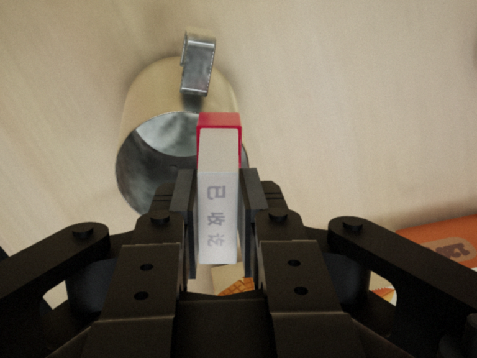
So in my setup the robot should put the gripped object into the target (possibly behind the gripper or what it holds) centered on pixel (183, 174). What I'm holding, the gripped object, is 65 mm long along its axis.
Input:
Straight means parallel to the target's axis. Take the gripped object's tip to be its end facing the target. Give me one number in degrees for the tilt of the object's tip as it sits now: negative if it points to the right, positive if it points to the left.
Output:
-4°
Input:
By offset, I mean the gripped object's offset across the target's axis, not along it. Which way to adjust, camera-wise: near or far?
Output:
Far.
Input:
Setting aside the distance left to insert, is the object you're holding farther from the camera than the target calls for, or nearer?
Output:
Nearer
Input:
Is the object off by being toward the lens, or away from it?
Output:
Toward the lens, 10.9 mm.
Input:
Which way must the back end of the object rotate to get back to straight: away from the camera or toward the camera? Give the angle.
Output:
Away from the camera, 8°
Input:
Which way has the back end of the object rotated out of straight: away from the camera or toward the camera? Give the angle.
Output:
Toward the camera, 8°
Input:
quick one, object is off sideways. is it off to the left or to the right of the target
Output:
to the right
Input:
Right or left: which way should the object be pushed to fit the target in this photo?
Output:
It should be pushed to the left.
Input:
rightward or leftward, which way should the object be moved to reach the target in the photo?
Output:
leftward
